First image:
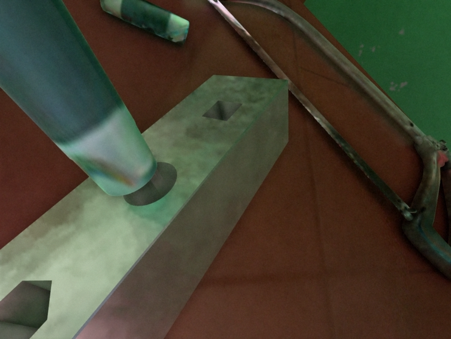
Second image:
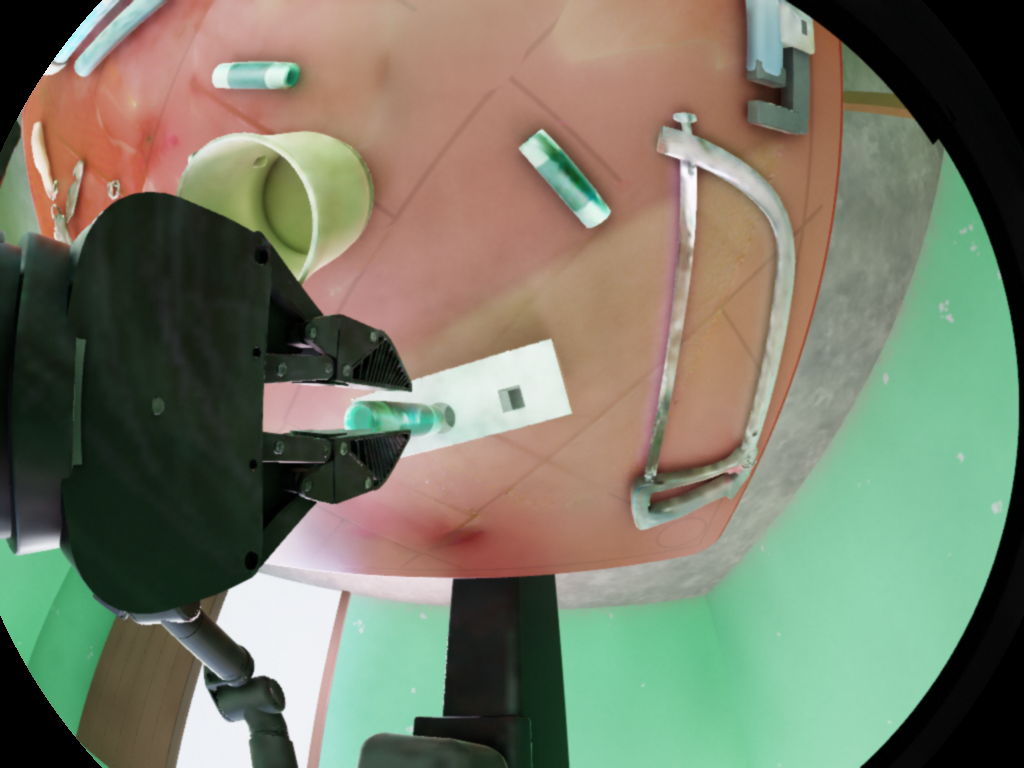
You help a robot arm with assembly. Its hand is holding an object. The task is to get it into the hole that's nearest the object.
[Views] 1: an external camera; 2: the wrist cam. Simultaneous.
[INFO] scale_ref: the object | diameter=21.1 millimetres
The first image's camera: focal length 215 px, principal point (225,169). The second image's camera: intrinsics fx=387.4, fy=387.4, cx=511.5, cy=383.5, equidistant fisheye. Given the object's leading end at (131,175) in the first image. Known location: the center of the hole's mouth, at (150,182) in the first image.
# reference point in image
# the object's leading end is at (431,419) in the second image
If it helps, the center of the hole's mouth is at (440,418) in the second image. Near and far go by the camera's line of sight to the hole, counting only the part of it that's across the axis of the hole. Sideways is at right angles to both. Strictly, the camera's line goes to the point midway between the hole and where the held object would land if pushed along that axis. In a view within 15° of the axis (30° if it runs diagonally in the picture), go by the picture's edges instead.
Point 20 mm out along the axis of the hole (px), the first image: (122,142)
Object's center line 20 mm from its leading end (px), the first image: (96,128)
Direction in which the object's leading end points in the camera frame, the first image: [0.23, 0.70, 0.67]
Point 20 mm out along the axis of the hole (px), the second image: (429,419)
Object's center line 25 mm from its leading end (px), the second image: (417,420)
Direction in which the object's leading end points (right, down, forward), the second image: [0.16, 0.07, 0.99]
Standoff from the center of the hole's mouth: 8 mm
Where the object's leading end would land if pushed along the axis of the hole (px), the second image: (435,418)
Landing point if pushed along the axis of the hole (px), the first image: (142,189)

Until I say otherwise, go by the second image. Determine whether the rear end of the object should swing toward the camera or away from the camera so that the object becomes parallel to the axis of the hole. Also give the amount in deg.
Away, 1 degree

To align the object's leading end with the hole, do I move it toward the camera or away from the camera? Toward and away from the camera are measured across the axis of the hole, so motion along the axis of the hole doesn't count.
Toward

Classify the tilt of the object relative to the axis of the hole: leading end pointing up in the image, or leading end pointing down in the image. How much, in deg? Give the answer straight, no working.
Down, 3 degrees
